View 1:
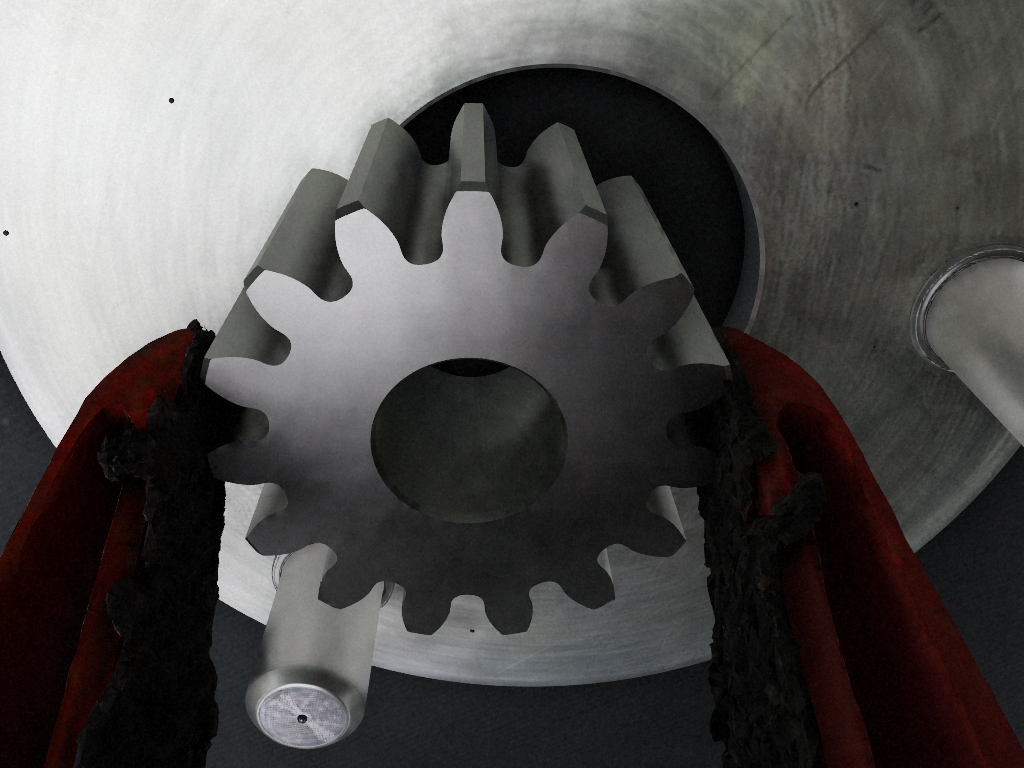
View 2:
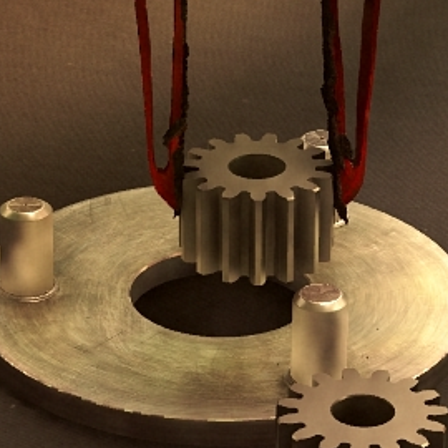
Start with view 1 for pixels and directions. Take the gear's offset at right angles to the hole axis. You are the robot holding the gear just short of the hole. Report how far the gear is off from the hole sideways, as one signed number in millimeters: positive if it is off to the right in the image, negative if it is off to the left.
-9.0 mm
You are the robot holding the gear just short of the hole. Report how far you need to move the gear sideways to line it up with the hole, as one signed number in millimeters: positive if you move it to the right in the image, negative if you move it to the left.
+9.0 mm
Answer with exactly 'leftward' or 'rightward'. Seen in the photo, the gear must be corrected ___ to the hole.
rightward
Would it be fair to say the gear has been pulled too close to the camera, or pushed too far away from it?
pulled
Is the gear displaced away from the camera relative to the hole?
No
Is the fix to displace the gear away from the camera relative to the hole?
Yes
